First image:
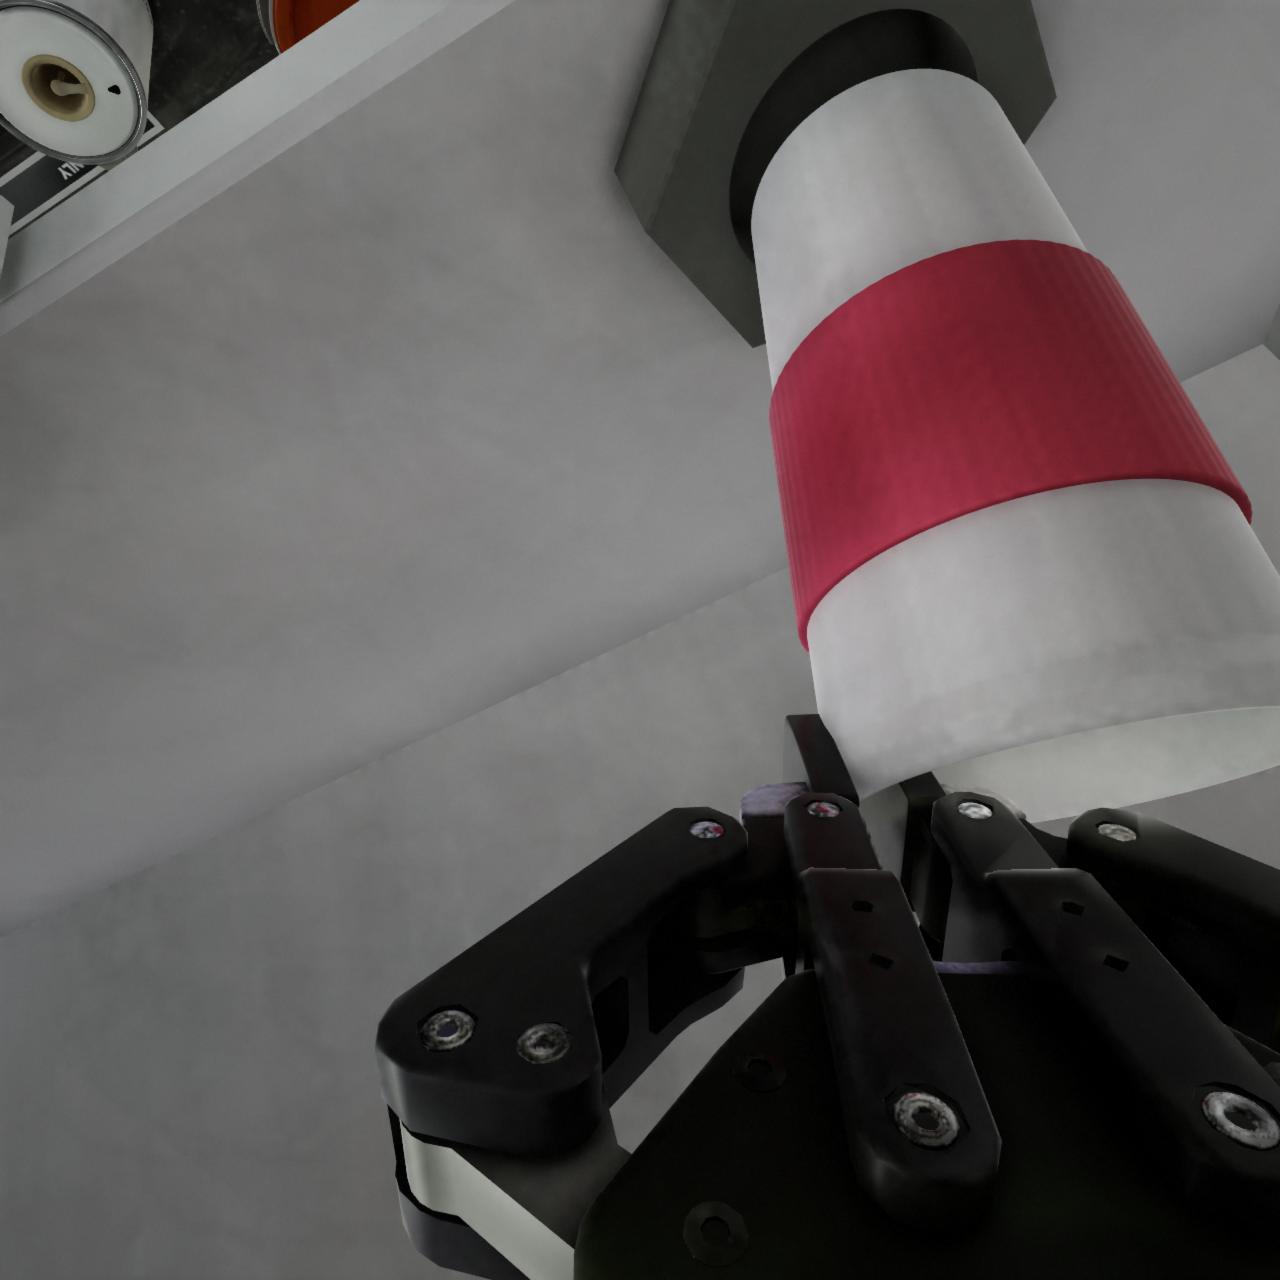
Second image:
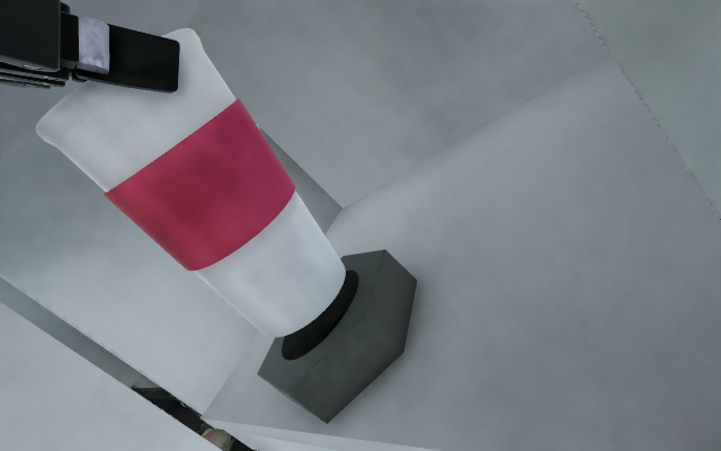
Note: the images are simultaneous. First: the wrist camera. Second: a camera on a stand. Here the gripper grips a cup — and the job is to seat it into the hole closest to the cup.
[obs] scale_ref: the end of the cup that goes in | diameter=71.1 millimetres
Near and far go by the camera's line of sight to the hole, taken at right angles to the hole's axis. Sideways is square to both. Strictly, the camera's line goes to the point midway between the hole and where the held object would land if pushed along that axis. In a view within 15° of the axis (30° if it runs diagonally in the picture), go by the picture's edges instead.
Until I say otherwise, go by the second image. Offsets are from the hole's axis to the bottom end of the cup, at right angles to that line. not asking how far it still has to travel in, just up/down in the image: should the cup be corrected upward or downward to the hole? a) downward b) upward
a
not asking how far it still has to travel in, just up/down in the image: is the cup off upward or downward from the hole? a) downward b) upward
b
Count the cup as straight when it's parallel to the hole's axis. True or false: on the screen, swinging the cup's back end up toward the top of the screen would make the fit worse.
True
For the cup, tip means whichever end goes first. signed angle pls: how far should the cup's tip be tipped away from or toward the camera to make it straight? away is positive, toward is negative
-10°
